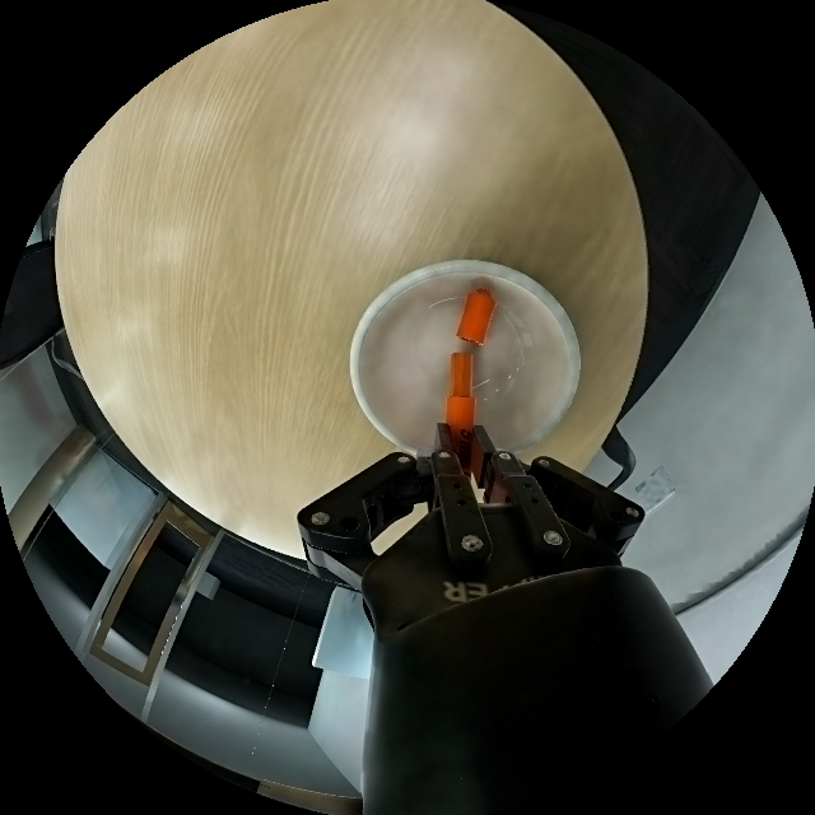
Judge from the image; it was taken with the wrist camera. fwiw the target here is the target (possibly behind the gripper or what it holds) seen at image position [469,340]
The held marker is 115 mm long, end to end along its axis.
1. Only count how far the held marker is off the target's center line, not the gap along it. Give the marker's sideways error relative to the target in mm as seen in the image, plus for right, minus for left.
-1.7 mm

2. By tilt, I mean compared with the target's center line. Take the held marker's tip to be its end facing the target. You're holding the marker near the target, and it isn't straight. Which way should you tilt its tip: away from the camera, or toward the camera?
toward

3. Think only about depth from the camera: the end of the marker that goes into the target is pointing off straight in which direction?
Away from the camera

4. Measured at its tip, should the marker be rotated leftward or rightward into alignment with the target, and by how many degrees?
Rightward, 15°
